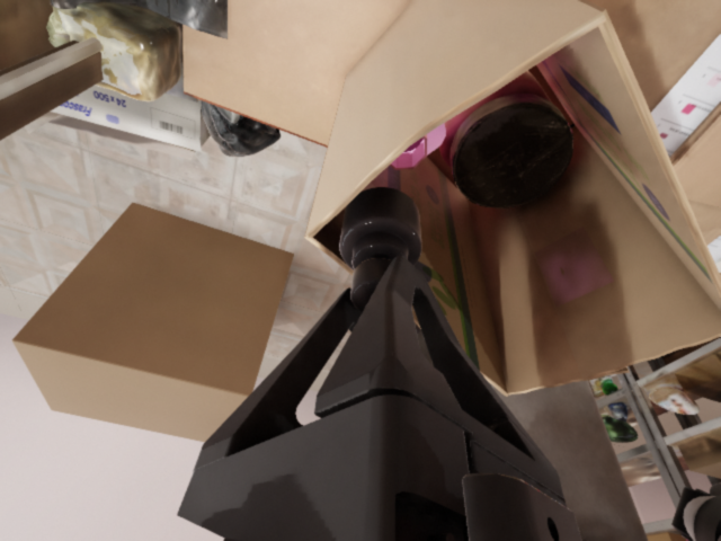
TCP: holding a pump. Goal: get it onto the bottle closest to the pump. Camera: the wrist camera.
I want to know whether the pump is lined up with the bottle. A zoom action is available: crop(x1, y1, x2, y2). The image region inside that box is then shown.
crop(270, 60, 490, 280)
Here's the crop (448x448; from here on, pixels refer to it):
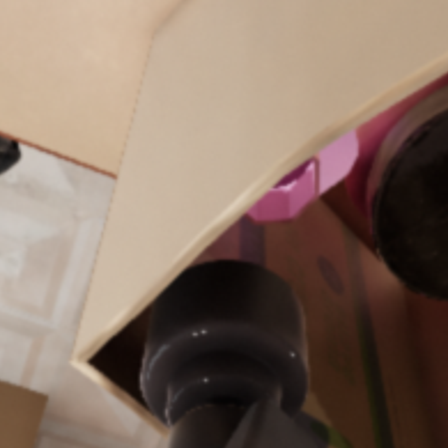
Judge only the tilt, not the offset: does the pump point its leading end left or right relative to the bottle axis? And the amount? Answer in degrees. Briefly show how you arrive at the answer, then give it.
Leading end at (226, 326)
30 mm back along its center line: (223, 417)
If it were straight, that would be at (220, 417)
The difference has a component of 2.5 px right
At about 4.98 px/mm, that's 2.5 / 4.98 = 0.5 mm
Its rear end leans asin(0.5 / 30) = 1° that way, so its leading end points left
Final answer: left, 1°
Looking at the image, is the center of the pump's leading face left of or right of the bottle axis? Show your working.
Leading end at (226, 326), bottle at (272, 181)
Gap along the axis ≈ 72.6 mm
Pushed straight on, it lands at (237, 175)
Its miss has a component of 35.2 px left
Scale that way ≈ 3.39 px/mm
Offset = 35.2 / 3.39 = 10.4 mm
Final answer: left
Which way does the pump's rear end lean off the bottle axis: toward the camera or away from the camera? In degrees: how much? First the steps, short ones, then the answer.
If it were straight, the pump would be seen about 38° from end-on
It's seen about 37° from end-on
Its rear end leans 38 - 37 = 1° toward the camera, so its leading end points away from the camera
Final answer: toward, 1°
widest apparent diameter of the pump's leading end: 154 px
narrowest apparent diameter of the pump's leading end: 123 px
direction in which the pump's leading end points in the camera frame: [0.06, -0.71, 0.70]
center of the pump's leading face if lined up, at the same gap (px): (272, 334)
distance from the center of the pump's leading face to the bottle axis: 10.6 mm
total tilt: 1°
